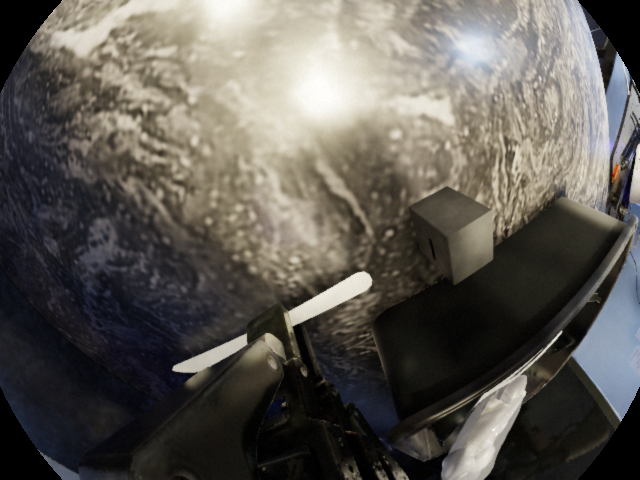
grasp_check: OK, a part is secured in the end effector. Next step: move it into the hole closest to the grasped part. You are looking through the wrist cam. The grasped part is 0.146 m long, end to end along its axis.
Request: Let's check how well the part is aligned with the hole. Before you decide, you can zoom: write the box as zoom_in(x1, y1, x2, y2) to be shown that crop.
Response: zoom_in(220, 140, 460, 380)
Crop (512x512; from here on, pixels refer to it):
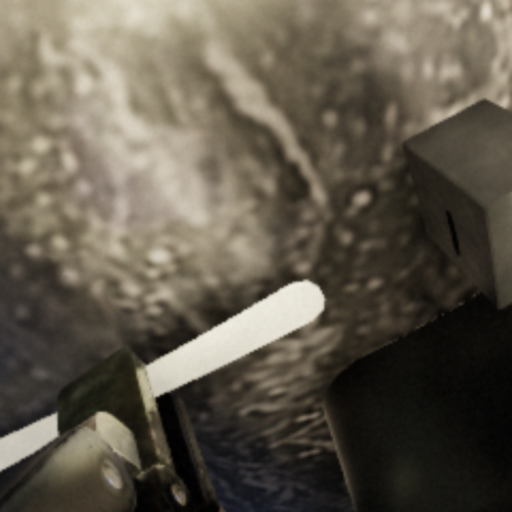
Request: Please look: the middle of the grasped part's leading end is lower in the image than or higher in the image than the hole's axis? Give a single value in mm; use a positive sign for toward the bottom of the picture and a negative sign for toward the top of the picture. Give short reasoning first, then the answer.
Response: Leading end at x=321, y=291, hole at x=453, y=234
Gap along the axis ≈ 33.0 mm
Pushed straight in, it lands at x=447, y=222
Its miss has a component of 14.0 px toward the top of the picture
Scale that way ≈ 4.37 px/mm
Offset = 14.0 / 4.37 = 3.2 mm
=> -3.2
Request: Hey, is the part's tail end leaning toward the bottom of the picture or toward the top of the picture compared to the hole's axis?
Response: Down
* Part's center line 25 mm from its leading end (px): x=225, y=345
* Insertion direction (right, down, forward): [0.89, -0.46, -0.07]
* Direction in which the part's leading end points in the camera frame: [0.84, -0.52, -0.14]
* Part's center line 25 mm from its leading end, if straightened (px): x=220, y=341
